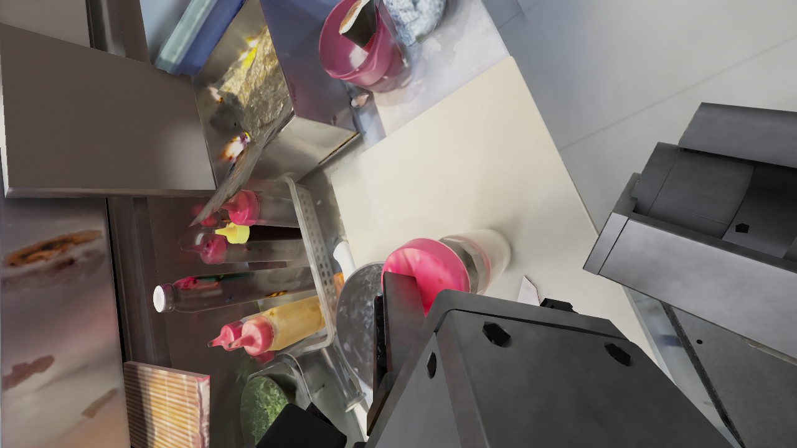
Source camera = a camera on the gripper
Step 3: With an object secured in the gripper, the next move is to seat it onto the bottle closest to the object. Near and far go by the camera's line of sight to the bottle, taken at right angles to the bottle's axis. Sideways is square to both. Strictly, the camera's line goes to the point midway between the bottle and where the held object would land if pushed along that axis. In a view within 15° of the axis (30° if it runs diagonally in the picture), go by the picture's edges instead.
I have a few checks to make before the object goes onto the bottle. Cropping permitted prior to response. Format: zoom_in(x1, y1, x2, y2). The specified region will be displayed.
zoom_in(310, 160, 500, 350)
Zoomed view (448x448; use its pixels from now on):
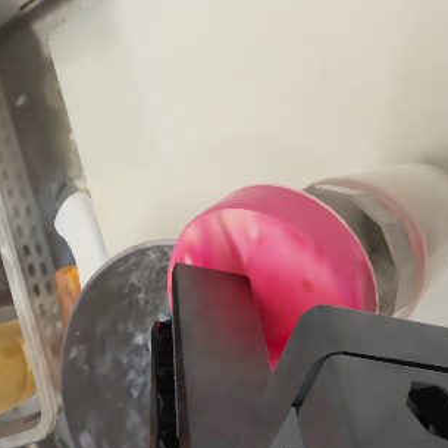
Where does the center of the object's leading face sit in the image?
(280, 283)
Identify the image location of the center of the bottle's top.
(317, 270)
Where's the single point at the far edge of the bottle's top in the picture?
(249, 293)
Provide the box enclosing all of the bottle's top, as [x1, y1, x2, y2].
[245, 187, 398, 353]
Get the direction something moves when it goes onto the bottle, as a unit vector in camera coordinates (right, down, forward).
[0.53, 0.01, 0.85]
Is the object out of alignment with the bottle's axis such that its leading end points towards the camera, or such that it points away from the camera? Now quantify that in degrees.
Towards, 9 degrees
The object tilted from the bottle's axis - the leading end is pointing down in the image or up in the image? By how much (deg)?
Up, 10 degrees
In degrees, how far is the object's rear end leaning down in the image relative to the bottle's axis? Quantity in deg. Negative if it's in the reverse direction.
10
